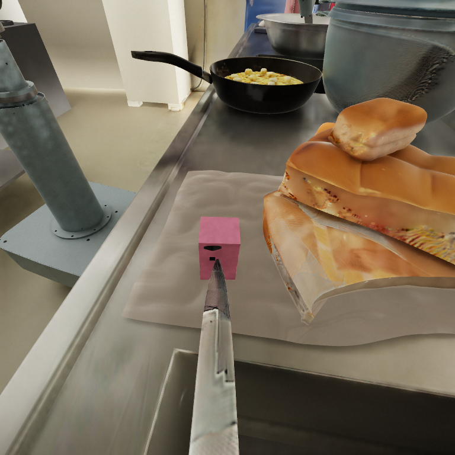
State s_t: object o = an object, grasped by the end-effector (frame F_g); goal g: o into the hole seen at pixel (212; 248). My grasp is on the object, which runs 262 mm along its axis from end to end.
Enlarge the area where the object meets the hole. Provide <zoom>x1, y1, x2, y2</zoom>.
<zoom>160, 200, 260, 300</zoom>
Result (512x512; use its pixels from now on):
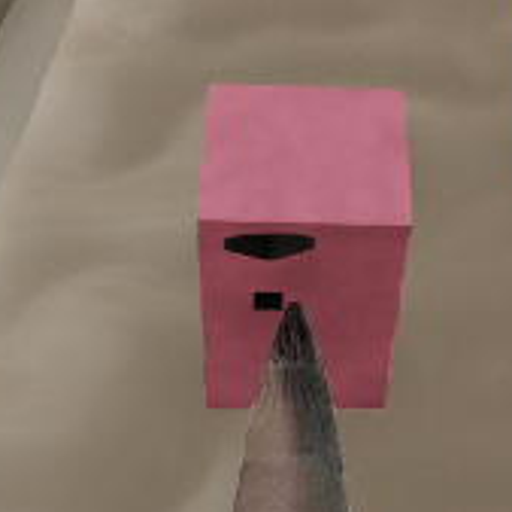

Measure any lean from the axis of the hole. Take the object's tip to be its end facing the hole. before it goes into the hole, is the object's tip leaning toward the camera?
no

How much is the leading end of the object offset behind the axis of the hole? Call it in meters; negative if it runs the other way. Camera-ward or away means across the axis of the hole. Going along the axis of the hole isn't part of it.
0.0066

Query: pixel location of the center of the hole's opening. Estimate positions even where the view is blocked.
[269, 247]

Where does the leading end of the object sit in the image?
[295, 305]

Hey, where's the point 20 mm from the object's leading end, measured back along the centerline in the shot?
[293, 376]

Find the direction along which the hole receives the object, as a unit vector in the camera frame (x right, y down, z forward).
[-0.01, -0.72, 0.70]

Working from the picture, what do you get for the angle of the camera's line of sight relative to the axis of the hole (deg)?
51°

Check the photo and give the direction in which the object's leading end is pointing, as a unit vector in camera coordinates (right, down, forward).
[-0.03, -0.43, 0.90]

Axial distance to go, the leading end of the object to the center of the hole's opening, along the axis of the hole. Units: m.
0.0073 m

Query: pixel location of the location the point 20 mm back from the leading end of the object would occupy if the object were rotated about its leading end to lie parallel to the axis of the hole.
[293, 407]

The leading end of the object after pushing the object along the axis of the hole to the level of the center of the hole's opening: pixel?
[295, 271]
